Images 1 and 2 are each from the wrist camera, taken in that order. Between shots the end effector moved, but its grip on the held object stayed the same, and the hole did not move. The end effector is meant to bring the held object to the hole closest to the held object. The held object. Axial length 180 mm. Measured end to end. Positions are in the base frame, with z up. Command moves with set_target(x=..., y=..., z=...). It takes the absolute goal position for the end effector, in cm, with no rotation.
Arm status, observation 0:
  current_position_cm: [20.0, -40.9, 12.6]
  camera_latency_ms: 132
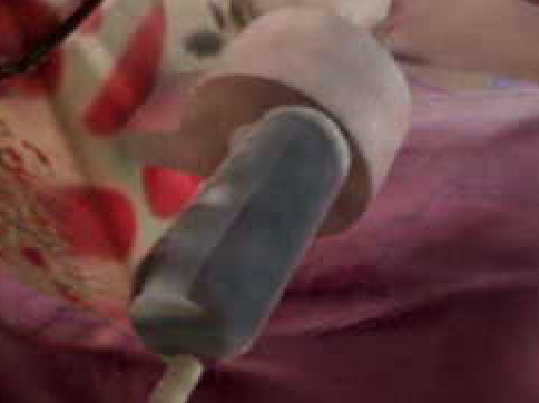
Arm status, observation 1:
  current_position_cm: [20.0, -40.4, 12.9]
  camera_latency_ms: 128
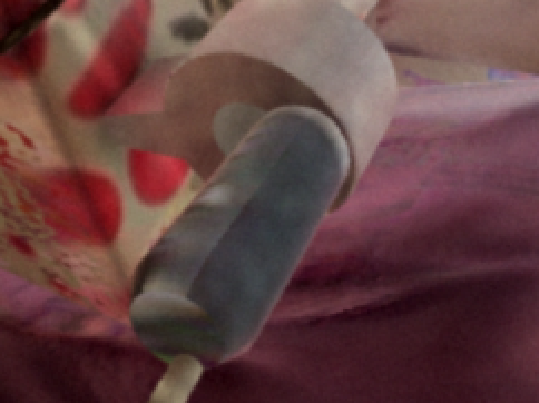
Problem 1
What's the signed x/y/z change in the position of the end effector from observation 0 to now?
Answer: [0.0, 0.5, 0.3]

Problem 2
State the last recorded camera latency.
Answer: 128 ms

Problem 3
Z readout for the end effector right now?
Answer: 12.9
